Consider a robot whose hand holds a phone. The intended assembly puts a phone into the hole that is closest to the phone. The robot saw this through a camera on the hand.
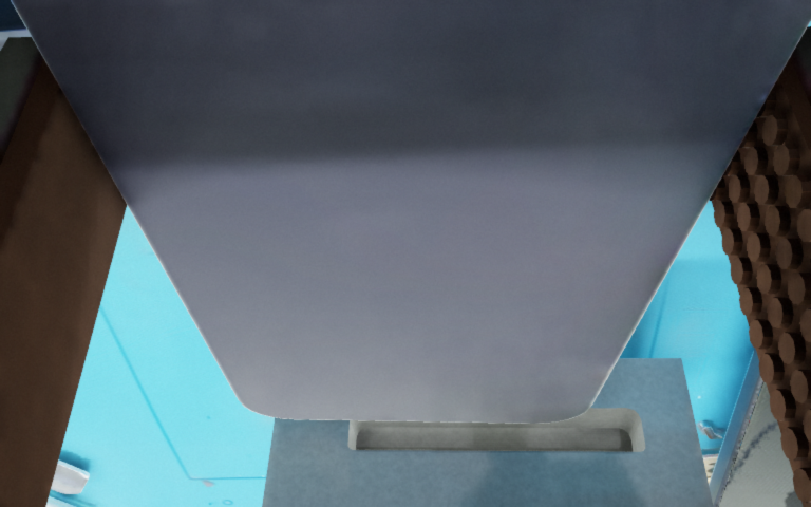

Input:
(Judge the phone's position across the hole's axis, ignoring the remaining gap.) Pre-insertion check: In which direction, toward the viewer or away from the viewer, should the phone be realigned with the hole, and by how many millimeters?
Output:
Away from the viewer, 4 mm

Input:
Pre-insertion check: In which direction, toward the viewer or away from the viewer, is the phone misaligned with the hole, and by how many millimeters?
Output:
Toward the viewer, 4 mm

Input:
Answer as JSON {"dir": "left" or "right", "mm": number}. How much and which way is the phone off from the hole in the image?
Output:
{"dir": "left", "mm": 18}

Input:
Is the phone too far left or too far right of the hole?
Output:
left

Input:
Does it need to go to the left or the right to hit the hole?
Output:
right

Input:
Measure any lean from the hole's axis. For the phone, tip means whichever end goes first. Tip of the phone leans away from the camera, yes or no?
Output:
Yes

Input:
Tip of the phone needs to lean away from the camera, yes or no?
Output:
No

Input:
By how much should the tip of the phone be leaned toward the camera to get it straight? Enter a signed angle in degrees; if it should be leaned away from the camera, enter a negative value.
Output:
2°

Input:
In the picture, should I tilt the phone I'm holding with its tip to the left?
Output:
No

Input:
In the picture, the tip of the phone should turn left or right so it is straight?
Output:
right

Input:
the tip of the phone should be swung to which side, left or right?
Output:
right
